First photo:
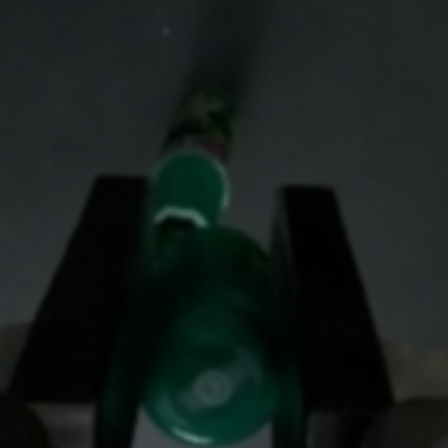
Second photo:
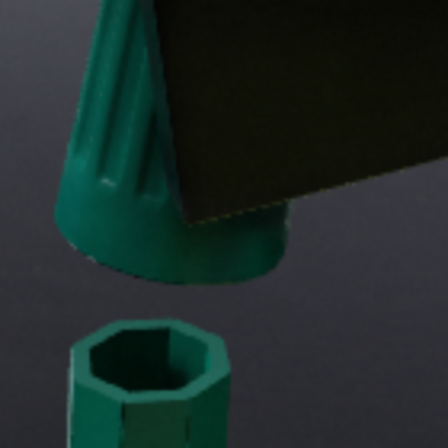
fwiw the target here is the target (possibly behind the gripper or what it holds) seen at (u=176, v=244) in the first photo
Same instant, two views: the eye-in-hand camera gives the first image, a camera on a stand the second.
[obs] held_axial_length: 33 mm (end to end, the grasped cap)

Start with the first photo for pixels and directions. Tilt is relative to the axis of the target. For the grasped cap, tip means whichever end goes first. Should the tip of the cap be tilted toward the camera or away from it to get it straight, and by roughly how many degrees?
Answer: Toward the camera, 8°
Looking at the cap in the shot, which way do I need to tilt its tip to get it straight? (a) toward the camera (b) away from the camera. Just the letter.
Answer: a
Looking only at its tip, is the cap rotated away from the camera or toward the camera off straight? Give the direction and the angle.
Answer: Away from the camera, 8°
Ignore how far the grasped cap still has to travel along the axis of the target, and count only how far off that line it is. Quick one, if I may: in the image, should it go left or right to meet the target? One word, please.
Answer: left
